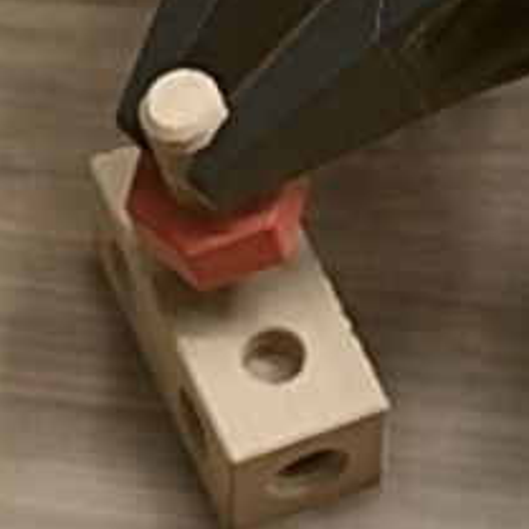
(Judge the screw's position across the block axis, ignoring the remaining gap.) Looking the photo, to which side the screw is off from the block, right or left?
Left
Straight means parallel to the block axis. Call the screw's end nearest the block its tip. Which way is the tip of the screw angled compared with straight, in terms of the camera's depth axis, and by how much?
Away from the camera, 2.3°
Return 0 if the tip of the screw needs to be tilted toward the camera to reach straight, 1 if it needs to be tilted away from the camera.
0
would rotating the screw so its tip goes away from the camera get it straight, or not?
no
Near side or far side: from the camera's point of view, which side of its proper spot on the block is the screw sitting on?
Far side
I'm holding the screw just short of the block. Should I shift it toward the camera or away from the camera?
I should shift it toward the camera.
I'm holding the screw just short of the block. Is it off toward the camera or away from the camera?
It's off away from the camera.
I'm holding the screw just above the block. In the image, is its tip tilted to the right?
Yes
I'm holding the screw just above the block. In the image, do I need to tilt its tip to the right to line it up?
No
